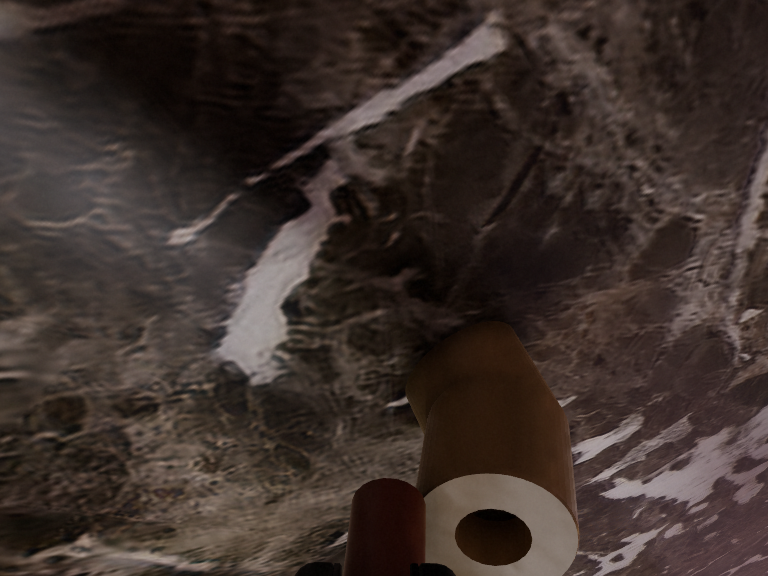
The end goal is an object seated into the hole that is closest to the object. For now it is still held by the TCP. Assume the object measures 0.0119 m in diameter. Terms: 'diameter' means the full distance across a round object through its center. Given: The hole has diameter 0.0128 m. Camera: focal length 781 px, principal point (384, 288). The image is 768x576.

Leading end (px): (389, 500)
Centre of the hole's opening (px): (493, 538)
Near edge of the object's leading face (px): (391, 472)
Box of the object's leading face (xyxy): [352, 473, 425, 527]
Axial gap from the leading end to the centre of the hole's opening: 2.7 mm
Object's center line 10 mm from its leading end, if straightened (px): (379, 547)
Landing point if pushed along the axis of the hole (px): (391, 489)
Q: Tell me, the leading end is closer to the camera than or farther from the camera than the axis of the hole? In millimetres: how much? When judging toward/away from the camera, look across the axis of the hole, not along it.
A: Closer, 7.4 mm
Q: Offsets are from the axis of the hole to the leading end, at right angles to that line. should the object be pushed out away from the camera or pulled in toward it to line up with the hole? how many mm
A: pushed out away from the camera, 7.4 mm
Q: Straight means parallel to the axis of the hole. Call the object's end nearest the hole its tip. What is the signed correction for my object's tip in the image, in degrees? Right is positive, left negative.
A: 6°
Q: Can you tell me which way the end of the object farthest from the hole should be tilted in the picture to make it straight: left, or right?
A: Left
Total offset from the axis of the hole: 19.1 mm
